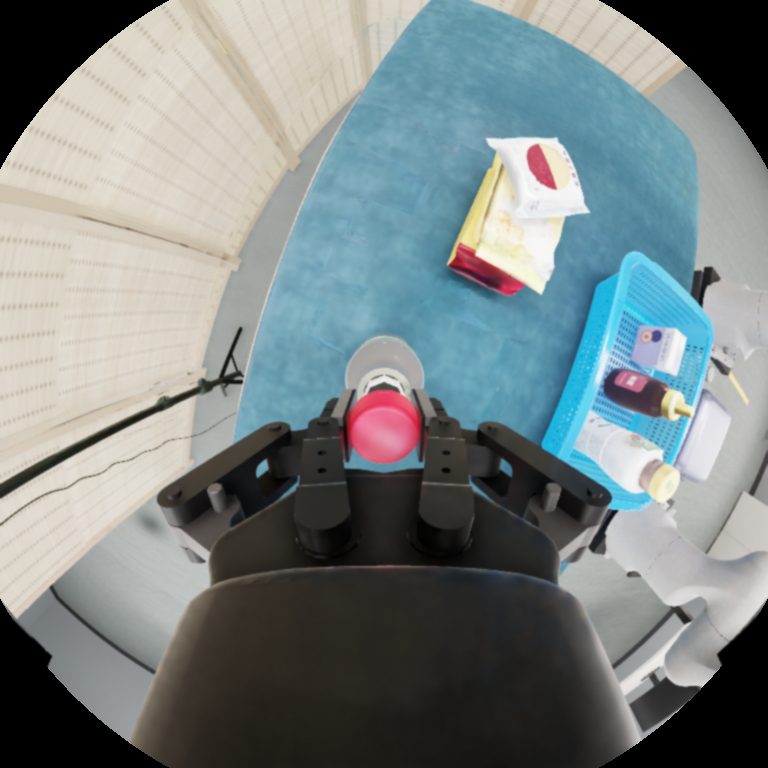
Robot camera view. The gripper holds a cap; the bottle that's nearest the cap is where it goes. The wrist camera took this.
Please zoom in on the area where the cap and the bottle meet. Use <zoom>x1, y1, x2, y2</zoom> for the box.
<zoom>300, 330, 430, 460</zoom>
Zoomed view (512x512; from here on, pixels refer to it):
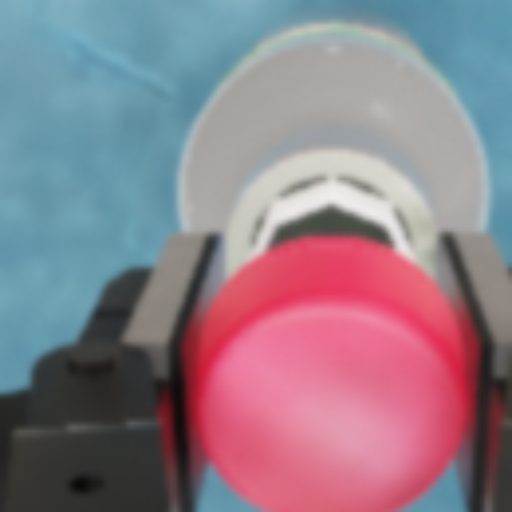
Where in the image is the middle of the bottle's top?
(330, 279)
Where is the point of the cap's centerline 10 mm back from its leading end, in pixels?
(331, 396)
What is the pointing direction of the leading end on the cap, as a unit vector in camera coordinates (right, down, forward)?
[0.00, -0.34, 0.94]
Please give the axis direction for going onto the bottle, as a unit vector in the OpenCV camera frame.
[0.01, -0.21, 0.98]
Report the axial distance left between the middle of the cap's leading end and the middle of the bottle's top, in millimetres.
32 mm
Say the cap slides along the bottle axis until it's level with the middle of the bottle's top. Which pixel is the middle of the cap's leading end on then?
(332, 284)
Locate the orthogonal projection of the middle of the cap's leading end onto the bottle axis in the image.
(328, 350)
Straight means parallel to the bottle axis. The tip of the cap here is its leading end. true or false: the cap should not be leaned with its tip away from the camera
false
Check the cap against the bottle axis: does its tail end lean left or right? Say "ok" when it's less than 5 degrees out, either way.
ok
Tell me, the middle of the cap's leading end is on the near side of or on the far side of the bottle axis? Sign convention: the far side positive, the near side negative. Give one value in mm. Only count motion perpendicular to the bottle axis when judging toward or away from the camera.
1
